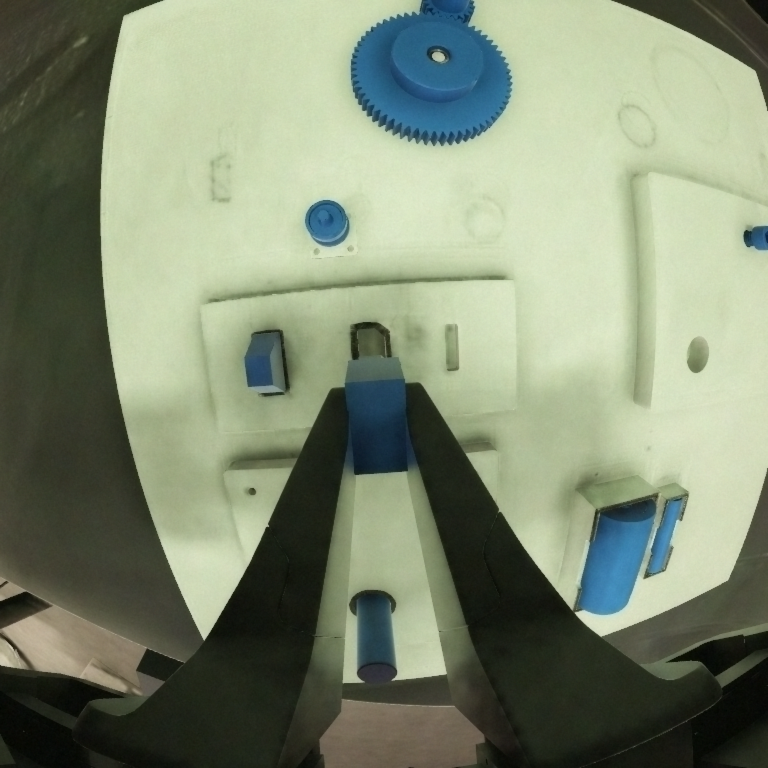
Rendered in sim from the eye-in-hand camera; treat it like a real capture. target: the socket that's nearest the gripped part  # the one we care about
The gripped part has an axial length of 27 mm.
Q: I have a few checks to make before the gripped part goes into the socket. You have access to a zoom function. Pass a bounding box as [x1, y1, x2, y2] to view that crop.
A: [300, 300, 450, 450]
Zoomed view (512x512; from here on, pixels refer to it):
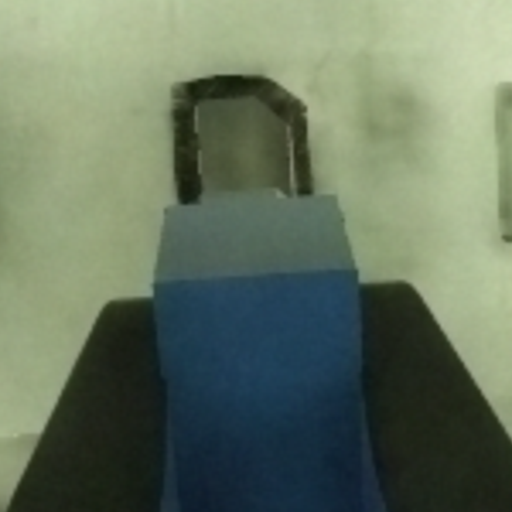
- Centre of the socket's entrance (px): (248, 185)
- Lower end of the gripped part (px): (258, 291)
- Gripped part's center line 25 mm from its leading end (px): (266, 430)
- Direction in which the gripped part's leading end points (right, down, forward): [-0.04, -0.33, 0.94]
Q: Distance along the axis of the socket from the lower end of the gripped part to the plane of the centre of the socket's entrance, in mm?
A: Hard to tell from nearly end-on: about 31 to 46 mm. A look from the side would settle it.
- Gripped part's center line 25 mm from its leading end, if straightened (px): (272, 388)
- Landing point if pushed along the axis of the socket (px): (247, 212)
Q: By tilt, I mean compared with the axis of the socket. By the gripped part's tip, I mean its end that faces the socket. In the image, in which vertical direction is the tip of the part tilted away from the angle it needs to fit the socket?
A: Up
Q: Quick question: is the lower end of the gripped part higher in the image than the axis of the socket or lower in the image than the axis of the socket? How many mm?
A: Lower, 2.9 mm
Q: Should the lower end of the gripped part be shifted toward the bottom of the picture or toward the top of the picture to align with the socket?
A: Up
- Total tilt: 6.3 degrees
